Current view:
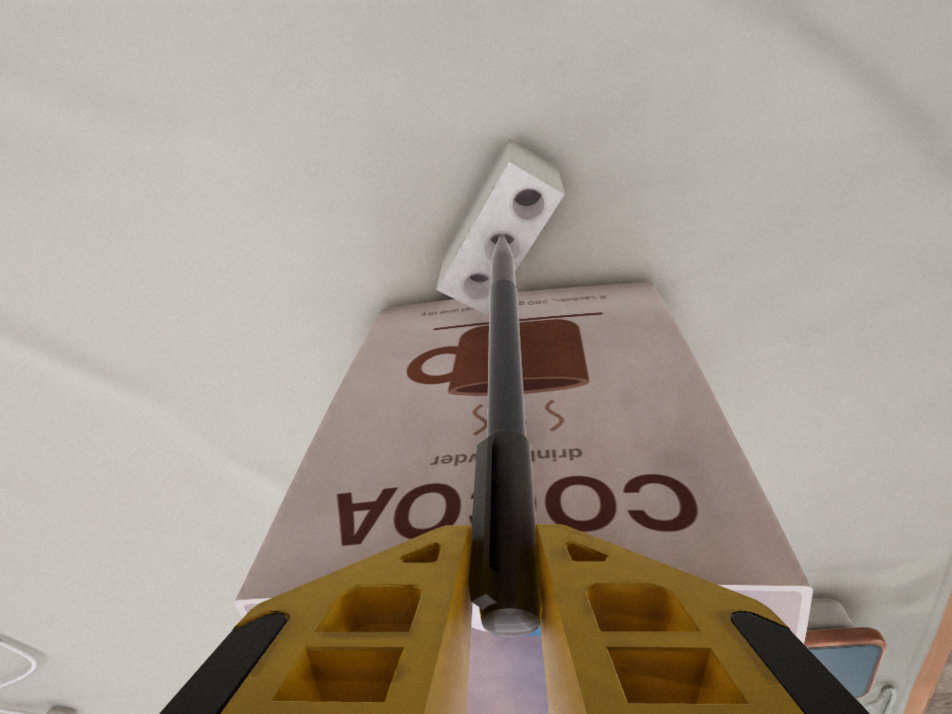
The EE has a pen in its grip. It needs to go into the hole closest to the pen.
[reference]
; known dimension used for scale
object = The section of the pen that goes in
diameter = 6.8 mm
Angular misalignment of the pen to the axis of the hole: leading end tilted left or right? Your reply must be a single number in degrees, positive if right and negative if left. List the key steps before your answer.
Leading end at [501, 234]
50 mm back along its center line: [503, 304]
If it were straight, that would be at [500, 294]
The difference has a component of 2.7 px right
At about 3.27 px/mm, that's 2.7 / 3.27 = 0.8 mm
Its tail end leans asin(0.8 / 50) = 1° that way, so its leading end points left
Final answer: -1
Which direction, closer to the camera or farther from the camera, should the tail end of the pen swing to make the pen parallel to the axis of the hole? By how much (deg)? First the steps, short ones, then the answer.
If it were straight, the pen would be seen about 21° from end-on
It's seen about 25° from end-on
Its tail end leans 25 - 21 = 4° farther from the camera, so its leading end points closer to the camera
Final answer: 4° closer
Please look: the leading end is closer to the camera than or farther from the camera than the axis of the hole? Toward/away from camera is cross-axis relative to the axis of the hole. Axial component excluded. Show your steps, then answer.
Leading end at [501, 234], hole at [501, 247]
Gap along the axis ≈ 1.4 mm
Pushed straight in, it lands at [502, 233]
Its miss has a component of 14.0 px closer to the camera
Scale that way ≈ 2.46 px/mm
Offset = 14.0 / 2.46 = 5.7 mm
Final answer: Closer
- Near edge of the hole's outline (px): [502, 232]
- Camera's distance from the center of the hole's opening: 21.2 cm
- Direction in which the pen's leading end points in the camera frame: [0.03, -0.61, 0.79]
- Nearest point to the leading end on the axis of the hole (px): [501, 249]
